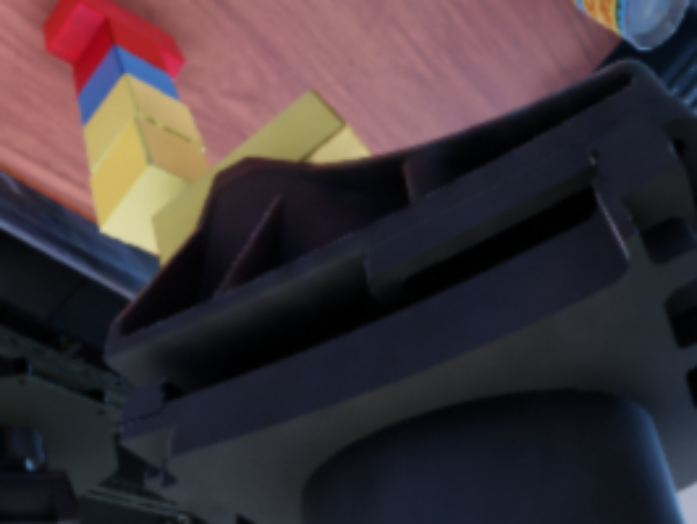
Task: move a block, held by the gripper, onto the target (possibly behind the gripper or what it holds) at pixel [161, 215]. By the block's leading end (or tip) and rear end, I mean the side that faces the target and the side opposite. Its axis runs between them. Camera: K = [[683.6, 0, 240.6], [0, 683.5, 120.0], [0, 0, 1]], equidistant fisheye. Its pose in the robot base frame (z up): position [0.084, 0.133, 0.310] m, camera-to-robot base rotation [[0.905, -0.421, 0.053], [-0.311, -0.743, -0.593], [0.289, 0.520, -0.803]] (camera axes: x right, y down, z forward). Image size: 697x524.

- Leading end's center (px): (259, 185)
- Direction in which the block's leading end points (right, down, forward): [-0.22, -0.37, 0.90]
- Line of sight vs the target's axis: 41°
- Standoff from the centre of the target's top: 11 mm
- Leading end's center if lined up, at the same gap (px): (168, 238)
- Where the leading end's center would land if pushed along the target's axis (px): (248, 164)
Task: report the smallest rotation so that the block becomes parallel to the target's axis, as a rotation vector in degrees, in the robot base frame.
[11, 0, 0]
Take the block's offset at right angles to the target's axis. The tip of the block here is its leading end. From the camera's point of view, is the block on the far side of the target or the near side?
The near side
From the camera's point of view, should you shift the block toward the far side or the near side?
The far side
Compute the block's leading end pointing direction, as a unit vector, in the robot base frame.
[0.01, -0.20, -0.98]
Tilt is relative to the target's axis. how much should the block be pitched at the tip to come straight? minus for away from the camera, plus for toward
+11°
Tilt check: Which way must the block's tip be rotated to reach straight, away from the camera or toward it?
The tip must be rotated 11° toward the camera.
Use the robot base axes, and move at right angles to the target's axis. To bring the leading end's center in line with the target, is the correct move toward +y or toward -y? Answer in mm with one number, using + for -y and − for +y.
+4
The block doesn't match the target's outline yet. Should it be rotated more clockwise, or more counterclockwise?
It should be rotated more counterclockwise.
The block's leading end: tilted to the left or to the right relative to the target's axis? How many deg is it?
1° right
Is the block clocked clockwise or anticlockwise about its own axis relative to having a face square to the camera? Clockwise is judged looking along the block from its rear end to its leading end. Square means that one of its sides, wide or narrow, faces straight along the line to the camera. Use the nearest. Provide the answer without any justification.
Anticlockwise
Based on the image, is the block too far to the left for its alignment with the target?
No
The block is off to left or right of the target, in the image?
Right
